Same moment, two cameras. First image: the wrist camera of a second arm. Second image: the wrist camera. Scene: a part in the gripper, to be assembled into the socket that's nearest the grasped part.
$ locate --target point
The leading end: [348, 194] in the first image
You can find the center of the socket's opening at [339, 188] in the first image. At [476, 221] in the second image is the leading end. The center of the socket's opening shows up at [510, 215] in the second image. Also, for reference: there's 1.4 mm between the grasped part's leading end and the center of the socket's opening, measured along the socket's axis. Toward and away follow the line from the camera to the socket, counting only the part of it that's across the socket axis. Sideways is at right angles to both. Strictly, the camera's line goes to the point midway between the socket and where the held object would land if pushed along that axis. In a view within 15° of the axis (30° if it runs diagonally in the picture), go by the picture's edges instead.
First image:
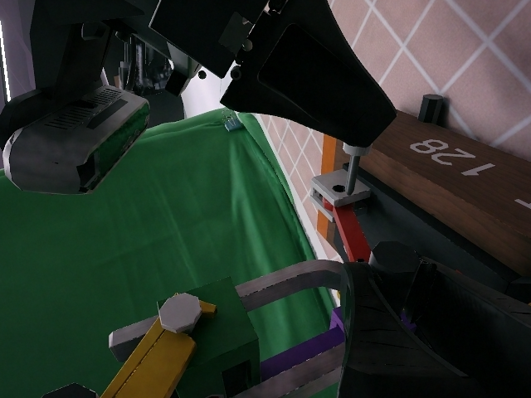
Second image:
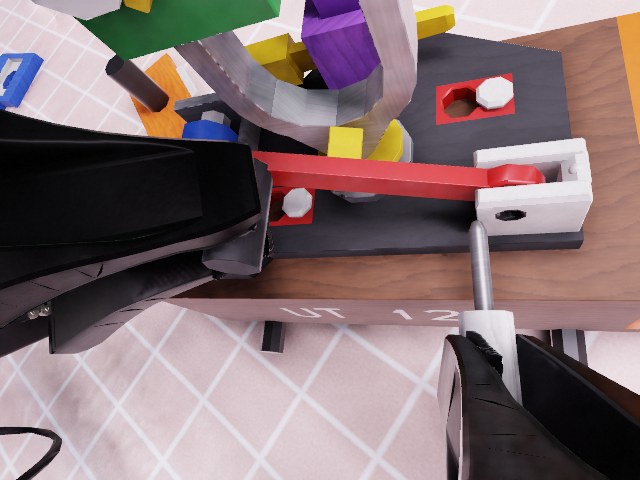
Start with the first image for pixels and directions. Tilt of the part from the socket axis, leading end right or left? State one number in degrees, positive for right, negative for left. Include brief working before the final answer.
Leading end at [348, 194]
20 mm back along its center line: [354, 162]
If it were straight, that would be at [353, 163]
The difference has a component of 1.3 px right
At about 1.95 px/mm, that's 1.3 / 1.95 = 0.7 mm
Its rear end leans asin(0.7 / 20) = 2° that way, so its leading end points left
So: -2

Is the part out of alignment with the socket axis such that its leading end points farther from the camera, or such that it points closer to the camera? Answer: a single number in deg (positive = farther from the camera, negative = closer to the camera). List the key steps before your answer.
Leading end at [348, 194]
20 mm back along its center line: [354, 162]
If it were straight, that would be at [353, 163]
The difference has a component of 1.5 px farther from the camera
At about 0.88 px/mm, that's 1.5 / 0.88 = 1.7 mm
Its rear end leans asin(1.7 / 20) = 5° that way, so its leading end points closer to the camera
So: -5

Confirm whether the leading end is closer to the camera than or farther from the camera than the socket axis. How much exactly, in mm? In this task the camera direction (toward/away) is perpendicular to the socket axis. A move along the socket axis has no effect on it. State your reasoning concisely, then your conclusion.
The first image: leading end at [348, 194], socket at [339, 188]
The second image: leading end at [476, 221], socket at [510, 215]
Let g be the gap along the axis, d the offset away from the first image's camera, and s the offset to the right in the first image
s ≈ 5.5 mm
In the first image it looks -2.7 mm out along the axis: 0.84 g + 0.54 d - 0.01 s = -2.7
In the second image it looks -9.0 mm across the axis (right is positive): 0.75 d - 0.66 s = -9.0
Solving: g = 1.5 mm, d = -7.2 mm
So: 7.2 mm closer

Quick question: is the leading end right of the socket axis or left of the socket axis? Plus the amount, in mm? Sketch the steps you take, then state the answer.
Leading end at [348, 194], socket at [339, 188]
Gap along the axis ≈ 1.4 mm
Pushed straight in, it lands at [348, 196]
Its miss has a component of 9.8 px right
Scale that way ≈ 1.77 px/mm
Offset = 9.8 / 1.77 = 5.5 mm
So: 5.5 mm right

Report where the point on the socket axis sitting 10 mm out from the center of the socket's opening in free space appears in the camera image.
[341, 174]

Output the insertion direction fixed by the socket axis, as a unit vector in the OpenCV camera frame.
[0.04, 0.82, 0.57]

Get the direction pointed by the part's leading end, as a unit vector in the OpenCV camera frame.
[-0.02, 0.86, 0.51]

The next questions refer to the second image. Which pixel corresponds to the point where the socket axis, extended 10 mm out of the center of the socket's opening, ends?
[512, 248]

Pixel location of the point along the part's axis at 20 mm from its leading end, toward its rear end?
[482, 290]

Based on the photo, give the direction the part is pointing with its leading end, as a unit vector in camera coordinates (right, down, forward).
[0.02, -0.96, 0.27]

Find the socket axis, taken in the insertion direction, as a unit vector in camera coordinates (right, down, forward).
[0.09, -0.94, 0.32]

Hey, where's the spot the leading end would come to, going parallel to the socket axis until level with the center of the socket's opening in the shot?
[476, 217]

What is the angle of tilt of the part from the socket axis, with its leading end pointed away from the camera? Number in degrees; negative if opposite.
-5

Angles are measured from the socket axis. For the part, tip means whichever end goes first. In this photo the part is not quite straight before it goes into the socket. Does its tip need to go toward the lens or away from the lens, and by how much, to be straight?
Away from the lens, 5°
